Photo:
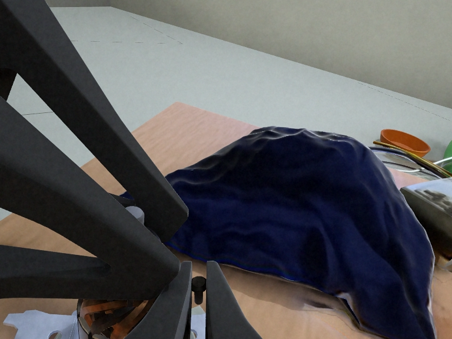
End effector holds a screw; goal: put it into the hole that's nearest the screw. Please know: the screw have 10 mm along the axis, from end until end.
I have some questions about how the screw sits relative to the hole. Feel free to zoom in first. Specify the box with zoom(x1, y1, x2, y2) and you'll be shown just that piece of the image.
zoom(150, 239, 250, 339)
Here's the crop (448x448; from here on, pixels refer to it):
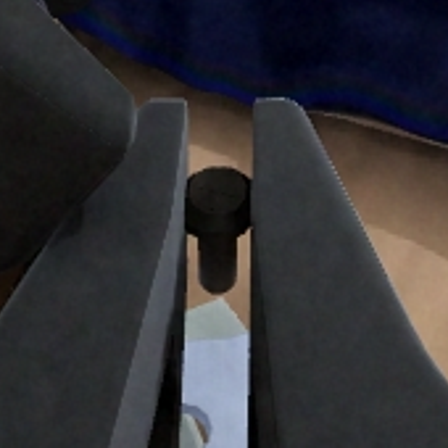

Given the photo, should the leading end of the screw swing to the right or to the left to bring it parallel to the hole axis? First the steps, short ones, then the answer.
Leading end at (217, 281)
10 mm back along its center line: (217, 189)
If it were straight, that would be at (238, 189)
The difference has a component of 20.9 px to the left
At about 14.72 px/mm, that's 20.9 / 14.72 = 1.4 mm
Its tail end leans asin(1.4 / 10) = 8° that way, so its leading end points to the right
So: Left

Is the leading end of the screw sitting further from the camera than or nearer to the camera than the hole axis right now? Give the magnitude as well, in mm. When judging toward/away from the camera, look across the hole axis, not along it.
2.4 mm nearer

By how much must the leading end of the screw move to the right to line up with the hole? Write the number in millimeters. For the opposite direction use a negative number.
0.0

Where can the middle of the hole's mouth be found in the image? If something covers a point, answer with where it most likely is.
(184, 428)

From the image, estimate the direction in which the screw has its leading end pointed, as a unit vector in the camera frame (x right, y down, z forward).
[-0.04, 0.84, 0.54]

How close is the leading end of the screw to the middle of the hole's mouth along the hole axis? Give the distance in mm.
22.4 mm

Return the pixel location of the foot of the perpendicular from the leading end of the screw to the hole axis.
(224, 253)

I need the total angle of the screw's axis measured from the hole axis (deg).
8
